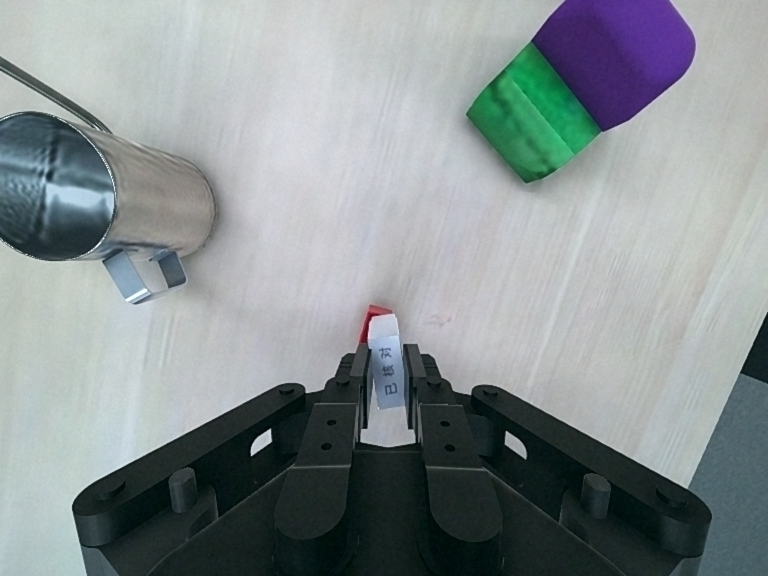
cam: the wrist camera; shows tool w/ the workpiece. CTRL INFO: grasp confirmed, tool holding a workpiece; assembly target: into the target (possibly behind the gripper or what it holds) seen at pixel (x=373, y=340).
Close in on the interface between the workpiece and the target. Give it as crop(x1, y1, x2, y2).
crop(330, 290, 460, 420)
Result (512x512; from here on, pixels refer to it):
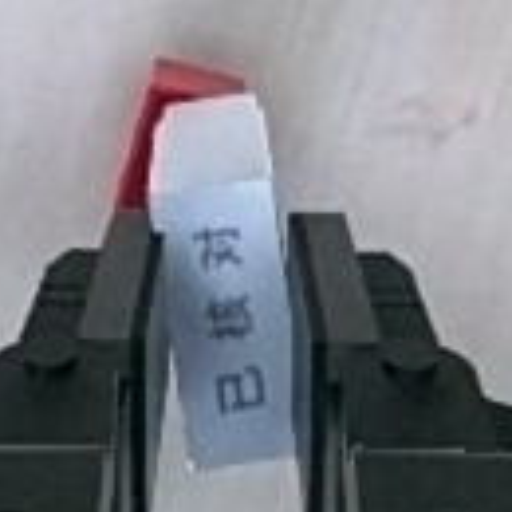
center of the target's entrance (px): (171, 200)
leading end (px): (225, 201)
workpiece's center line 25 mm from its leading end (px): (226, 241)
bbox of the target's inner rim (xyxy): [98, 88, 246, 308]
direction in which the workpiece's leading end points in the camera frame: [0.00, -0.07, 1.00]
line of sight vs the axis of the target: 19°
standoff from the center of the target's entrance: 3 mm
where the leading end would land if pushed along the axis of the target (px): (224, 196)
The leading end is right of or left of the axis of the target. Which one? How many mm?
9 mm right
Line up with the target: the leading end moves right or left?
left
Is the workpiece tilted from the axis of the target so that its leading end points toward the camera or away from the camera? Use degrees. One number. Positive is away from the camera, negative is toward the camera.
5
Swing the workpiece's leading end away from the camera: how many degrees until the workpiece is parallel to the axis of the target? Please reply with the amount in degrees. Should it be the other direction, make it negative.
-5
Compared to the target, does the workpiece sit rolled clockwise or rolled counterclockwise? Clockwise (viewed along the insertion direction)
counterclockwise
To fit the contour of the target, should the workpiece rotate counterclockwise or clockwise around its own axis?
clockwise
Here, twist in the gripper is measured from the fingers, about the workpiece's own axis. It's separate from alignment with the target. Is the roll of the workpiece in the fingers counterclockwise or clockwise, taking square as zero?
counterclockwise
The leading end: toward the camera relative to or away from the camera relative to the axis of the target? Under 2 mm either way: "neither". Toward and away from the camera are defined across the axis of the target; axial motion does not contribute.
neither
